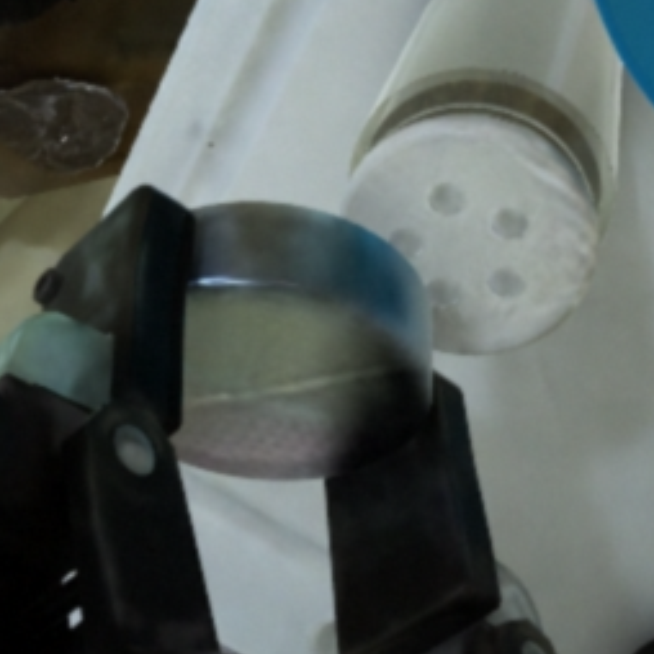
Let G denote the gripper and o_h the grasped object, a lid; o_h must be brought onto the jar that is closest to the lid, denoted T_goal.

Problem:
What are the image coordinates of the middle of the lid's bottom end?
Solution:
(267,309)
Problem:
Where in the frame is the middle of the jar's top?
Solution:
(461,248)
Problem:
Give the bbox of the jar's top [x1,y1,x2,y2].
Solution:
[336, 128, 596, 358]
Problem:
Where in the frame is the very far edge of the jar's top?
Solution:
(416,348)
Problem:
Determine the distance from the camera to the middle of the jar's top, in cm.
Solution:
18.3 cm
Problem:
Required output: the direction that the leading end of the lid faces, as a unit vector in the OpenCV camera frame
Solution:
[0.11, -0.74, 0.66]
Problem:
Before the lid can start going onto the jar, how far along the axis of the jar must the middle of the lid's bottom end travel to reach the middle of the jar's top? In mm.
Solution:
23.5 mm
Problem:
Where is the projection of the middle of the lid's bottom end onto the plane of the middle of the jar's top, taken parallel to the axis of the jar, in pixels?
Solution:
(308,233)
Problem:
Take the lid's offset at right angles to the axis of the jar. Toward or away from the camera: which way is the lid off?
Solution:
Away from the camera
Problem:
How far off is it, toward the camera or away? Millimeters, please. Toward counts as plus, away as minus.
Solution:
-7.4 mm
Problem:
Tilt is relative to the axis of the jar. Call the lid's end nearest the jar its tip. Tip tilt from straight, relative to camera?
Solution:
17° toward the camera.
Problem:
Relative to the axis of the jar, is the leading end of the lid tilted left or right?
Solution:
Left
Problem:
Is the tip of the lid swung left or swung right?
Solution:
It's swung left.
